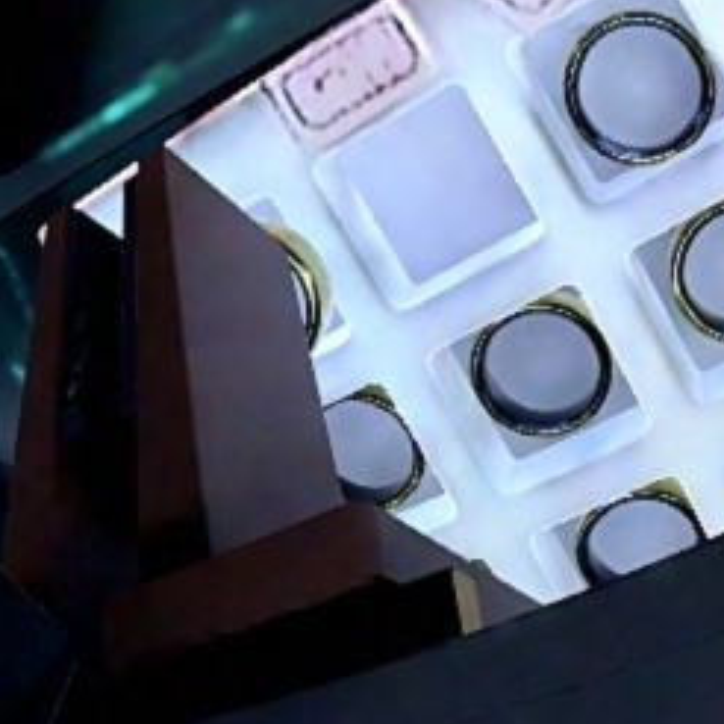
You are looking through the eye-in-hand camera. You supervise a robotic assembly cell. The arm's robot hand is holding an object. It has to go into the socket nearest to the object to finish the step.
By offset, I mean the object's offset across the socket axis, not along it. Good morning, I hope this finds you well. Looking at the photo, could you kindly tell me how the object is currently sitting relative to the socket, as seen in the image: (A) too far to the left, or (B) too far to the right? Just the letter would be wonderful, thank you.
B
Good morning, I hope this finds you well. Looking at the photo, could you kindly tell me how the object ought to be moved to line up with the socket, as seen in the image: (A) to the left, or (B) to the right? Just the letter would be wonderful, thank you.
A
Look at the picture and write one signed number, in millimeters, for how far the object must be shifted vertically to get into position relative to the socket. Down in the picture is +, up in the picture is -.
+6.0 mm
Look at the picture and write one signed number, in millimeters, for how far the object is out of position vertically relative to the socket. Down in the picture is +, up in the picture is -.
-6.0 mm
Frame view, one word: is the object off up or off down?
up
